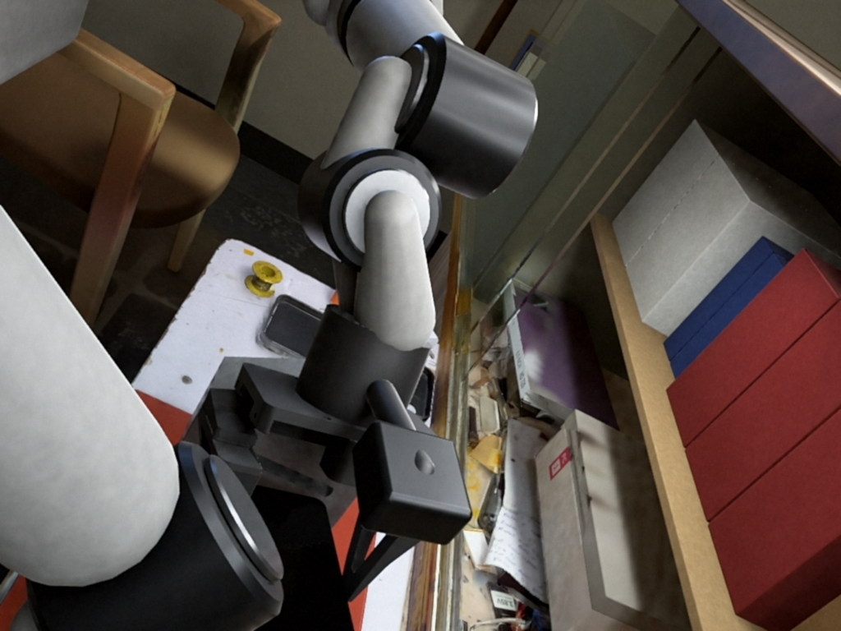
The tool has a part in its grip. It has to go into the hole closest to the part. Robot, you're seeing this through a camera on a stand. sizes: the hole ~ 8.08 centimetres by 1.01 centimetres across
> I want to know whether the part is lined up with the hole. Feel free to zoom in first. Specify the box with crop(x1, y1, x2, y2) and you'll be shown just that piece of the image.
crop(120, 351, 400, 631)
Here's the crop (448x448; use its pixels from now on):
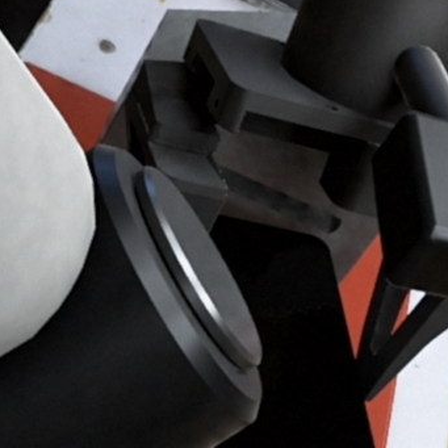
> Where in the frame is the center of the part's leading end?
(230, 222)
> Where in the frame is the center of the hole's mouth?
(244, 186)
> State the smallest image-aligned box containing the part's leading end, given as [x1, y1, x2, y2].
[133, 194, 321, 247]
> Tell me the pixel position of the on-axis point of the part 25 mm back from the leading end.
(237, 271)
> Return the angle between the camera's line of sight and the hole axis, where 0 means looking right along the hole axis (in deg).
45.4
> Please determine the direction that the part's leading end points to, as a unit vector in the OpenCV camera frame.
[-0.26, -0.51, 0.82]
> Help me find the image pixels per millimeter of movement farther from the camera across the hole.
1.9
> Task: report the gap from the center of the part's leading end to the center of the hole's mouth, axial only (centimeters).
1.75
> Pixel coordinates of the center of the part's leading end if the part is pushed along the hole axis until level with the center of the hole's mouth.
(240, 188)
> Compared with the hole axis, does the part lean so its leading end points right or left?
left
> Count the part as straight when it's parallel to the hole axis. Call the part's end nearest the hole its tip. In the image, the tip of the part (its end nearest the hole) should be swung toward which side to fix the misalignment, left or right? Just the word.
right
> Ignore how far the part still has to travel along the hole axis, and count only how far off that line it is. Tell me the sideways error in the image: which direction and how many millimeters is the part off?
Left, 0.9 mm
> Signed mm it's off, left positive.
0.9 mm
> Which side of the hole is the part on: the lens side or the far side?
the far side
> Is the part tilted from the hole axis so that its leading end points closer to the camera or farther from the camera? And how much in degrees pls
6.4° farther
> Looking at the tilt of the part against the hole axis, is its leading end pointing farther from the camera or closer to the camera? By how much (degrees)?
6.4° farther
